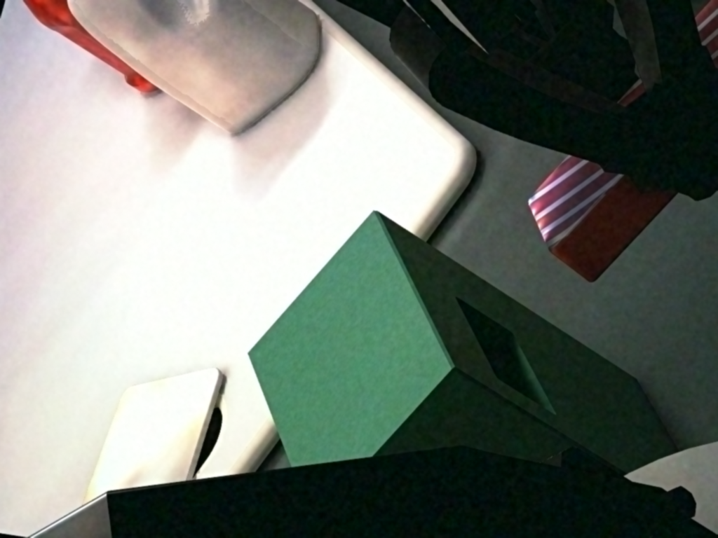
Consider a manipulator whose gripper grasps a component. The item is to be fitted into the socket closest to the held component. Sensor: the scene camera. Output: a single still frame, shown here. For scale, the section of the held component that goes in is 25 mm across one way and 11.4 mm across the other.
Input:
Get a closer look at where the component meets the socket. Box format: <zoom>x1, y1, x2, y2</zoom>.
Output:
<zoom>330, 150, 650, 470</zoom>
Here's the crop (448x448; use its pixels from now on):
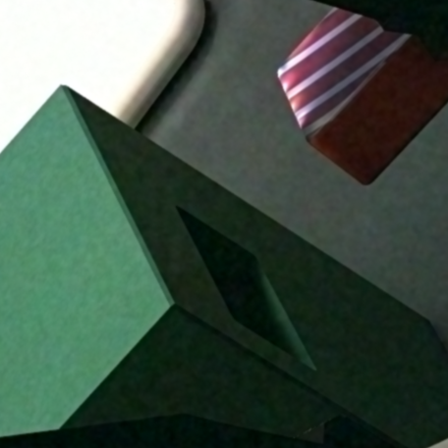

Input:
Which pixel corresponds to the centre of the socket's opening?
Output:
(244, 286)

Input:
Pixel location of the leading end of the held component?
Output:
(319, 129)

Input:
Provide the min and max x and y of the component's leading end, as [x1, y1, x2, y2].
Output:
[273, 70, 367, 191]

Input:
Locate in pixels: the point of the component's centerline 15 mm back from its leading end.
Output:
(392, 51)

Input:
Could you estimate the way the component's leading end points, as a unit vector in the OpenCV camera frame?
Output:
[-0.65, 0.72, 0.25]

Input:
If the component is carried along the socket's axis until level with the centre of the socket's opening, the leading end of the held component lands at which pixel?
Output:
(217, 241)

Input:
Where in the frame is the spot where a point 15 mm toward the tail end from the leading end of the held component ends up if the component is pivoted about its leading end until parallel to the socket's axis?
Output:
(391, 51)

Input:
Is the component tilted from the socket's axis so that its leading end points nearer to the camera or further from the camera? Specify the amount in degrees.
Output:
Nearer, 0.7°

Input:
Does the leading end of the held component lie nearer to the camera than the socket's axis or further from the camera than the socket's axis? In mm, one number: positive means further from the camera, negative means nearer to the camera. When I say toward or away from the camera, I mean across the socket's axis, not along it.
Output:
8.4

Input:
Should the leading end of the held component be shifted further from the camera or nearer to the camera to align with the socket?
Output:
Nearer

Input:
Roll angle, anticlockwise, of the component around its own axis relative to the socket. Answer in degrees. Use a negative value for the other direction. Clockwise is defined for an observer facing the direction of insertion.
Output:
-9.5

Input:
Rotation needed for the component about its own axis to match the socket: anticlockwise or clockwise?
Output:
Anticlockwise

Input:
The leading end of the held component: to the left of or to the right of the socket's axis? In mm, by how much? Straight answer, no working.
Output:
Left, 7.0 mm

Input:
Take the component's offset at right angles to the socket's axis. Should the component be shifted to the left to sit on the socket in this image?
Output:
No

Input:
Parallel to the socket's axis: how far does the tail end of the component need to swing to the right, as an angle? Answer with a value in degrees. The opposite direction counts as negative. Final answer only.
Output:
-0.6

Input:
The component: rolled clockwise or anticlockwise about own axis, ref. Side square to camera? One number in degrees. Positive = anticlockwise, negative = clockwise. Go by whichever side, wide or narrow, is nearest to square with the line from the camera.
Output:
25.0
